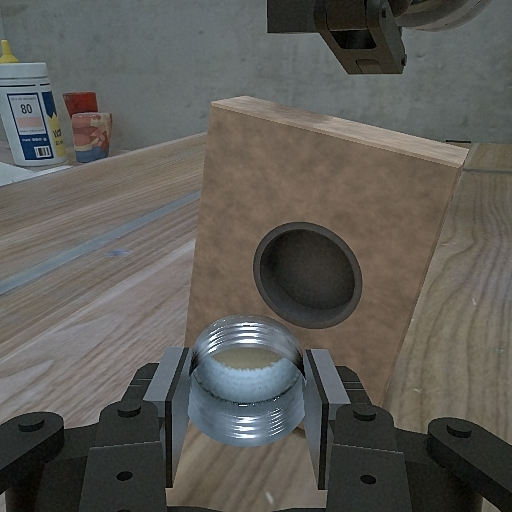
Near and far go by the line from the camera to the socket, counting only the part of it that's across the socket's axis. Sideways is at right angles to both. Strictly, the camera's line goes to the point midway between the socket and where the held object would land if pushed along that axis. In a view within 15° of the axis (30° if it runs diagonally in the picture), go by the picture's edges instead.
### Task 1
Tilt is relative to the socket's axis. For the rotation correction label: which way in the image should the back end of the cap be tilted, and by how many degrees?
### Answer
Left, 22°
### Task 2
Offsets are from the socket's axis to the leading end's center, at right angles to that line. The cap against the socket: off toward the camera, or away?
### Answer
away
